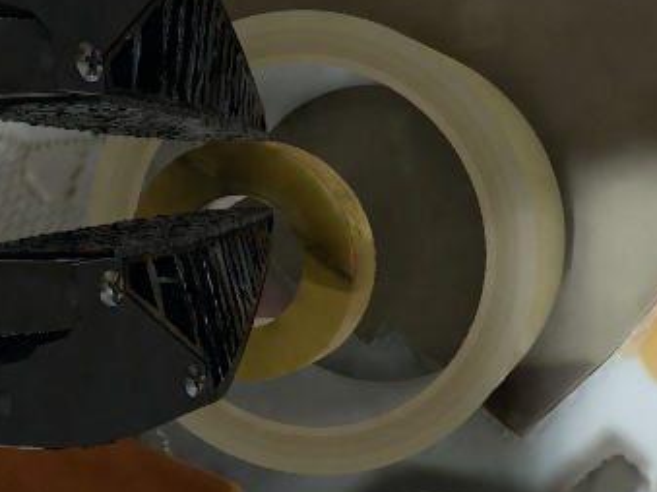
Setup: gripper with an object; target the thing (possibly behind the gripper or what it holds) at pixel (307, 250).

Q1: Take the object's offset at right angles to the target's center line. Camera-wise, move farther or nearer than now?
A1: Nearer
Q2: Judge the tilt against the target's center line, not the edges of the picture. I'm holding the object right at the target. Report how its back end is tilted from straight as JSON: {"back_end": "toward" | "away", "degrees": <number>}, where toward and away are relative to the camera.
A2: {"back_end": "away", "degrees": 3}
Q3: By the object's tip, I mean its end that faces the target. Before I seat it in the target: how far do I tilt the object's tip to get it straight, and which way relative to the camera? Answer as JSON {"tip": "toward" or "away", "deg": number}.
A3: {"tip": "away", "deg": 3}
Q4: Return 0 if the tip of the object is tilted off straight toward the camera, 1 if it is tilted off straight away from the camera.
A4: 0
